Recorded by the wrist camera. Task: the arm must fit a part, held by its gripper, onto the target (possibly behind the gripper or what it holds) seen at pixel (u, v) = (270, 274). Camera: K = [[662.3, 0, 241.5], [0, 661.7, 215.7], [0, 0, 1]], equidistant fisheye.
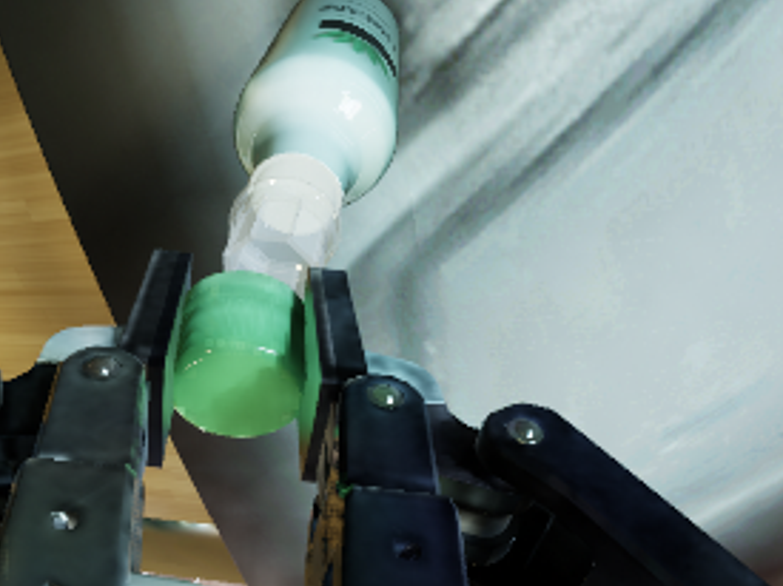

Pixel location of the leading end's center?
(242, 320)
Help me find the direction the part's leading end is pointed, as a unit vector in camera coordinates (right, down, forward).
[0.04, -0.55, 0.84]
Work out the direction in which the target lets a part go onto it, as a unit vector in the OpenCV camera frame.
[0.22, -0.53, 0.82]
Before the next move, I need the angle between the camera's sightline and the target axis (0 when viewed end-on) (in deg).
39 deg
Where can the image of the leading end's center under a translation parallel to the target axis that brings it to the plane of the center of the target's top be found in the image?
(255, 282)
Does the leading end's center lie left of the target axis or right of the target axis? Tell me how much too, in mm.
left, 2 mm
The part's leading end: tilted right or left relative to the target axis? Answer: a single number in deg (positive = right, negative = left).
-11
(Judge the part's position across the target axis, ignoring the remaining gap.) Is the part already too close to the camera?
No
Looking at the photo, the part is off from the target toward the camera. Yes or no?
No
